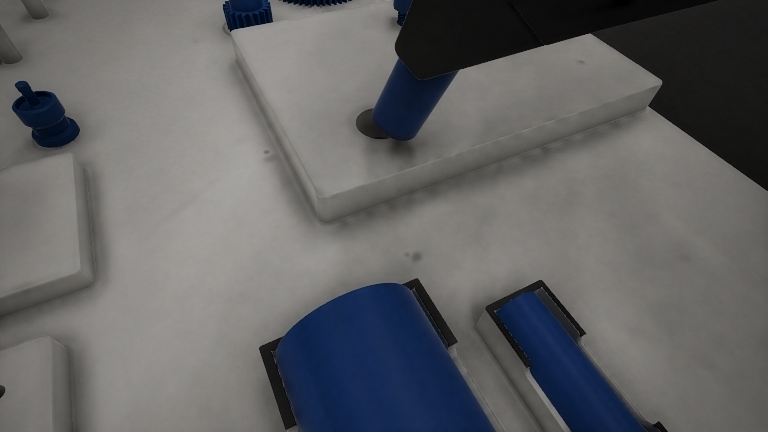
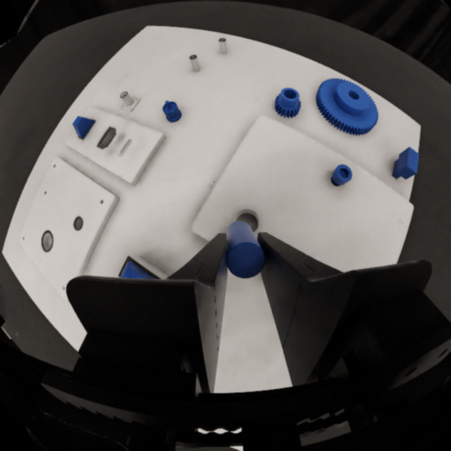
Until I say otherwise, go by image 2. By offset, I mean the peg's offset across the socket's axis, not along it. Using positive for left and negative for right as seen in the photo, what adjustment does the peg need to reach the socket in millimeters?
-4.8 mm
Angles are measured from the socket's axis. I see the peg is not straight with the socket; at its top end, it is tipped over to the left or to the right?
It is tipped to the right.
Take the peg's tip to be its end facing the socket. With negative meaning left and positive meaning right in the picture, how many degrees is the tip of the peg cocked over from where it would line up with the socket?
-5°
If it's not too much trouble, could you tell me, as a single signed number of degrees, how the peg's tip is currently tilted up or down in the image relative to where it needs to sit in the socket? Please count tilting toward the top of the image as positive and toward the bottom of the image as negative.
+20°
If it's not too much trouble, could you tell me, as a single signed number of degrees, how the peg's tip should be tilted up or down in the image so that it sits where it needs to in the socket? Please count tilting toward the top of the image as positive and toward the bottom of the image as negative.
-20°
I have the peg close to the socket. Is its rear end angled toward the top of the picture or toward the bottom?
Bottom
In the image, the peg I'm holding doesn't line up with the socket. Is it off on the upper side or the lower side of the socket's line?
lower
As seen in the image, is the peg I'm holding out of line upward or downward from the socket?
downward
